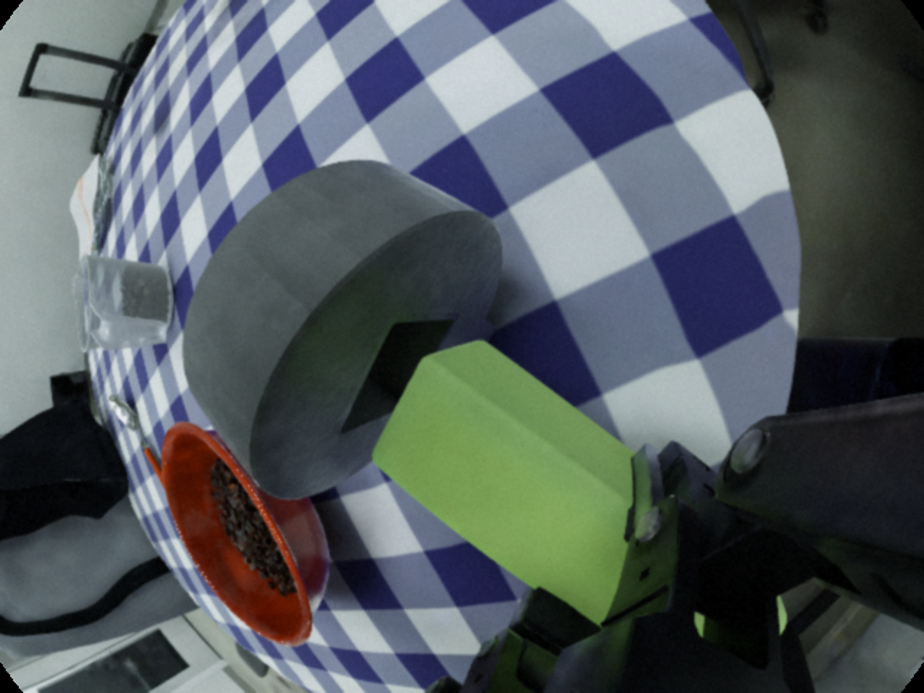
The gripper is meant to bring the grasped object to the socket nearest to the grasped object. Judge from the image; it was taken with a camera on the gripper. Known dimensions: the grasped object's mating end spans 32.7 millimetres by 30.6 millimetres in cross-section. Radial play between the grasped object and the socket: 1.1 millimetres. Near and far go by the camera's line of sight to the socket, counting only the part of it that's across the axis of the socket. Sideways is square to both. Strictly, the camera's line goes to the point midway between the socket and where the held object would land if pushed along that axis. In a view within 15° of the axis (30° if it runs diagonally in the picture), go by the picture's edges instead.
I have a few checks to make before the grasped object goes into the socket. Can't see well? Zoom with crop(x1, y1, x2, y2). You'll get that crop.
crop(240, 80, 750, 590)
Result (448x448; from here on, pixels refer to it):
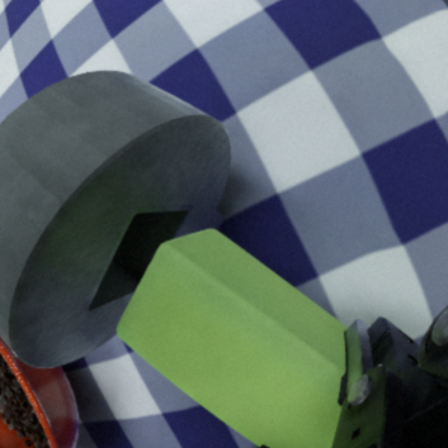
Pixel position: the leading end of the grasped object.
(162, 274)
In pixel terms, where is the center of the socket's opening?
(140, 257)
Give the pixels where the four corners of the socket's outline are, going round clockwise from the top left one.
(135, 214), (190, 208), (144, 287), (85, 313)
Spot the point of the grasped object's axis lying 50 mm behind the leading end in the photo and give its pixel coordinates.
(304, 381)
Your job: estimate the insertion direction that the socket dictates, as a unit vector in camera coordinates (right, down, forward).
[-0.77, -0.58, 0.27]
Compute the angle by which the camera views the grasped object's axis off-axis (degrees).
75°
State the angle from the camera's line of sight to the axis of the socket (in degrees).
69°
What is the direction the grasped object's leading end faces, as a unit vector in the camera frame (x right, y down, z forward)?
[-0.78, -0.57, 0.26]
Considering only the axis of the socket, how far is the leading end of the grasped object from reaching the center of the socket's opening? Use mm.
10.3 mm
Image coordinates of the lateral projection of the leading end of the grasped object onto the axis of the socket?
(165, 278)
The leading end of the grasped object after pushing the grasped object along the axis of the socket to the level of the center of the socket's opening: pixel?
(136, 252)
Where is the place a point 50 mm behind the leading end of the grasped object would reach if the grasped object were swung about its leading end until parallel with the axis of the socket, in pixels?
(303, 383)
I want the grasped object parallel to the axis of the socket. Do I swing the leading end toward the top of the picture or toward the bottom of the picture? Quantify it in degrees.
0°
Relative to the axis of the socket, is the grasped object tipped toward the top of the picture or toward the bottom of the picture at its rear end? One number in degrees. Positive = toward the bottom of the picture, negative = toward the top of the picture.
0
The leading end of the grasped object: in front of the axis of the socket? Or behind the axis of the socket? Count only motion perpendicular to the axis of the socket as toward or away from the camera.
In front
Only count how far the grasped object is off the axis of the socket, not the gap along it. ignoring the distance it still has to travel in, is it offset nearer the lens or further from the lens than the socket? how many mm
nearer the lens, 5.4 mm
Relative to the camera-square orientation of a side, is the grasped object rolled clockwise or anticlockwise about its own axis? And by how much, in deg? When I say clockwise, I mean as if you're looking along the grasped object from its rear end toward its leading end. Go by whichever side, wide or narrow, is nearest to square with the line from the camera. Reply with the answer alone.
Anticlockwise, 30°
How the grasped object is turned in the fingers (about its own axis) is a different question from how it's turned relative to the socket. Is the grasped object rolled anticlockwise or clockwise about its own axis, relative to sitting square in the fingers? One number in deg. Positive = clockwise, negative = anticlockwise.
-1
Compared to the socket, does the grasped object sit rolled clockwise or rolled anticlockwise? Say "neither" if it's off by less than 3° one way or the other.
neither
